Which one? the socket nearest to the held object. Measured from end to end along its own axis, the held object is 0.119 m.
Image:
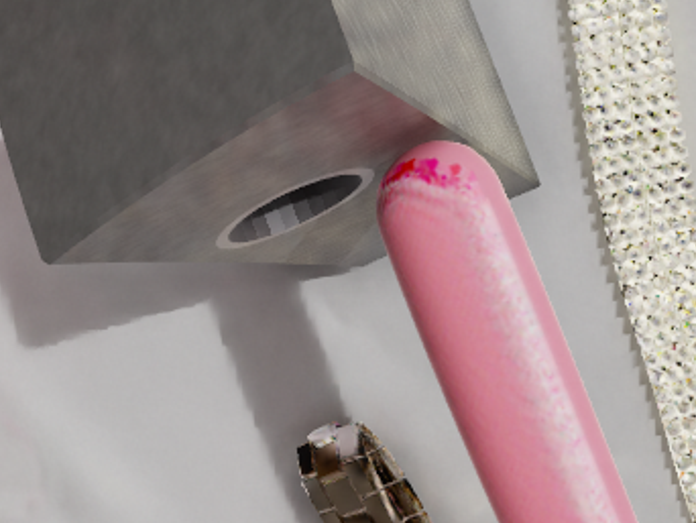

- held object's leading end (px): (416, 148)
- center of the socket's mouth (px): (294, 208)
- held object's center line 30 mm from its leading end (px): (525, 411)
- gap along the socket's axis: 0.9 mm
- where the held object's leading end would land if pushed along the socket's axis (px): (413, 141)
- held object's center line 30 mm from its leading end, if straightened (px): (520, 413)
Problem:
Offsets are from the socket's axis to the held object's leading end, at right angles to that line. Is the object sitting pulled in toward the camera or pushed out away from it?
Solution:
Pulled in toward the camera, 6.6 mm.
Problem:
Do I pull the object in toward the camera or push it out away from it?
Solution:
Push it out away from the camera, 6.6 mm.
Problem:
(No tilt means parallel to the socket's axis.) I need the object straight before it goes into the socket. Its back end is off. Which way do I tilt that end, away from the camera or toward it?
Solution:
Away from the camera.
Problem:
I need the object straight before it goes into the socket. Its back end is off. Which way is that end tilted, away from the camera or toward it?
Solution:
Toward the camera.
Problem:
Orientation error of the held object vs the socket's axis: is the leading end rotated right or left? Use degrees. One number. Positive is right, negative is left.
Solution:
-0.7
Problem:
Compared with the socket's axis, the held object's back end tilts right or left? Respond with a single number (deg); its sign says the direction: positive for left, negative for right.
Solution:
-0.7
